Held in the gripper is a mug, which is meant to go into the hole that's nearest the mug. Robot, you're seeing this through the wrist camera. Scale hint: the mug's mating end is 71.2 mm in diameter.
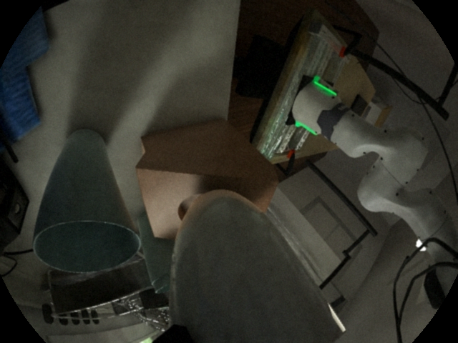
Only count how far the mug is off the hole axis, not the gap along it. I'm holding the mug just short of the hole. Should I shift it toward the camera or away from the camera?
I should shift it away from the camera.
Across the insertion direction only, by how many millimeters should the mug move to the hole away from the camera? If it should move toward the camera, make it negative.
+17.7 mm
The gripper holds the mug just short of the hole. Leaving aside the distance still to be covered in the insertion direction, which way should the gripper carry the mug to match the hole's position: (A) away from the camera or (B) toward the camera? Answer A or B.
A
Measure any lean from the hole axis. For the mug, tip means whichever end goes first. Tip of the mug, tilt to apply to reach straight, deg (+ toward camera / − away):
12°
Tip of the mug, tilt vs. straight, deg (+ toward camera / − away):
-12°
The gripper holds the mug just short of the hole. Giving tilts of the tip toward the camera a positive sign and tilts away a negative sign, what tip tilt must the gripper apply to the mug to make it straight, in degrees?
+12°
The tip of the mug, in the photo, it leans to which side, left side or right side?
left
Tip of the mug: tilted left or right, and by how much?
Left by 9°
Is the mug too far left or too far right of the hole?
right
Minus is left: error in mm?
10.9 mm
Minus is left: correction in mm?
-10.9 mm
